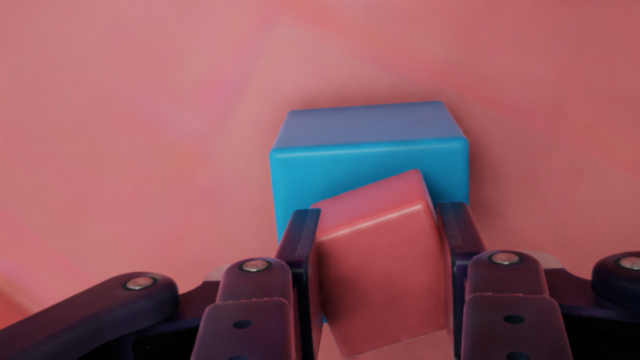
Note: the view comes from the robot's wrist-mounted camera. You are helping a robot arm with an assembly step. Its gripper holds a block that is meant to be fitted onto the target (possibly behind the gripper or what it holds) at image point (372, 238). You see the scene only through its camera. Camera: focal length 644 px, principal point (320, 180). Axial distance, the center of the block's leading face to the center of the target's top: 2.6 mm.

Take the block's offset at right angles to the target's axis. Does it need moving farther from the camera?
Yes.
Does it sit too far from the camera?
No.
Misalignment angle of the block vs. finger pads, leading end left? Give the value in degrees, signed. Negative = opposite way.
0
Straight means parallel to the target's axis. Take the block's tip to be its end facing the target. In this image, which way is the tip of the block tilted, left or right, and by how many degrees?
Right, 2 degrees
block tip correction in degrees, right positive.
-2
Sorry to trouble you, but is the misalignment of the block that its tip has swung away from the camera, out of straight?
Yes
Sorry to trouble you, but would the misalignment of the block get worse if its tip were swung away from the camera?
Yes
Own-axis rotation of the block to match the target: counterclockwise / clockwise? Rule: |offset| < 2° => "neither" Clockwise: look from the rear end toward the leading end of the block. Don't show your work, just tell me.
clockwise
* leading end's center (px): (382, 237)
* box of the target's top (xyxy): [267, 139, 470, 327]
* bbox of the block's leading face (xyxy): [308, 165, 456, 304]
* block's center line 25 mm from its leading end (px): (382, 276)
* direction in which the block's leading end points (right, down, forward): [0.10, -0.25, 0.96]
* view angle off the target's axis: 24°
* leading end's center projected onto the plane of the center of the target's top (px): (382, 233)
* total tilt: 5°
